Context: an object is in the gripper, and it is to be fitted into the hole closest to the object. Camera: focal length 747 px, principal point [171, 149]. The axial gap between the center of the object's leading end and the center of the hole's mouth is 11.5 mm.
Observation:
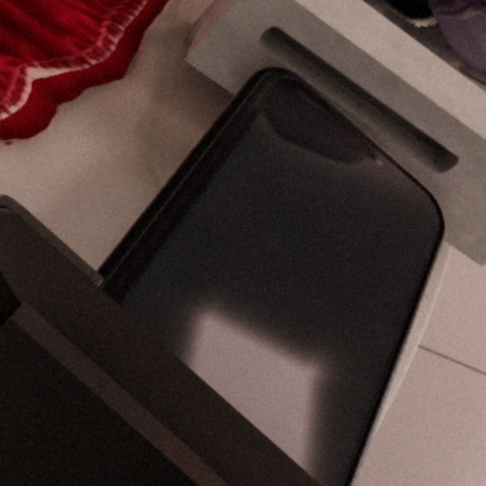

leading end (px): [358, 135]
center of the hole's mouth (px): [359, 102]
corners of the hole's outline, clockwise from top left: [271, 23], [462, 160], [440, 176], [253, 43]
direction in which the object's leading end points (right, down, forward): [0.48, -0.58, 0.66]
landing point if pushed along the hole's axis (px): [361, 115]
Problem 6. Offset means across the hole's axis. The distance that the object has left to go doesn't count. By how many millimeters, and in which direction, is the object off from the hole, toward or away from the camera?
5.4 mm away from the camera
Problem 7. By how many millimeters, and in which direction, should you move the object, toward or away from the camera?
5.4 mm toward the camera
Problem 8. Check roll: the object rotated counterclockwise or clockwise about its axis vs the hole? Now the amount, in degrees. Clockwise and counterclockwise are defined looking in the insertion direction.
0 deg
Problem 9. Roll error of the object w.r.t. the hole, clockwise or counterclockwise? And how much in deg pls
0 deg
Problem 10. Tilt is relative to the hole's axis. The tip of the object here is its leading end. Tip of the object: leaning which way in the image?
Right
